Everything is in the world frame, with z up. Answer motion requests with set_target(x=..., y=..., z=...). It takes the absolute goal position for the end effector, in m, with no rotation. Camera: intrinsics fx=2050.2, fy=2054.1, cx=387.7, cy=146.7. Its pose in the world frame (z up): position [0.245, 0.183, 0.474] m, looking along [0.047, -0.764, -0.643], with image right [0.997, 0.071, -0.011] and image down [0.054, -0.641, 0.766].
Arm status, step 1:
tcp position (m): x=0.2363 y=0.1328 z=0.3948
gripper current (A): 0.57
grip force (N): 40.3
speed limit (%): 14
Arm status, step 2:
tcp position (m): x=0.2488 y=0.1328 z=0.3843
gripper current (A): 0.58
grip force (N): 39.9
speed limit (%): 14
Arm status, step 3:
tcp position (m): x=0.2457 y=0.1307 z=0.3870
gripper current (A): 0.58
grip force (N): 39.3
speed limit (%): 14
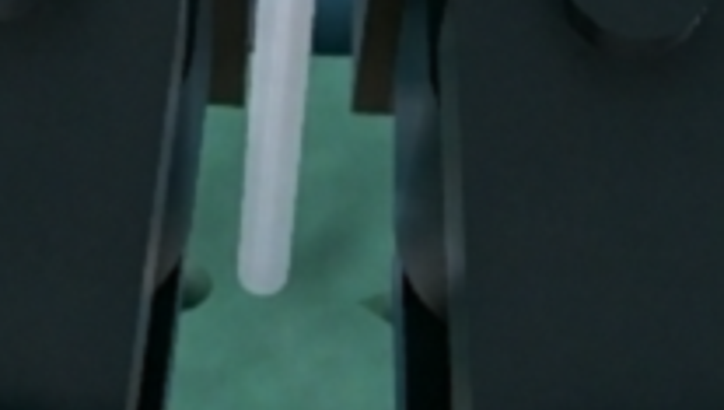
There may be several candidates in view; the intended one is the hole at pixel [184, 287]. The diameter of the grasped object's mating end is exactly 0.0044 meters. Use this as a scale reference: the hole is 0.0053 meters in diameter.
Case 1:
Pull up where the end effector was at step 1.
x=0.2363 y=0.1328 z=0.3948
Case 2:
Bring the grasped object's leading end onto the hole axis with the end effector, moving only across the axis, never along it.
set_target(x=0.2377, y=0.1287, z=0.3846)
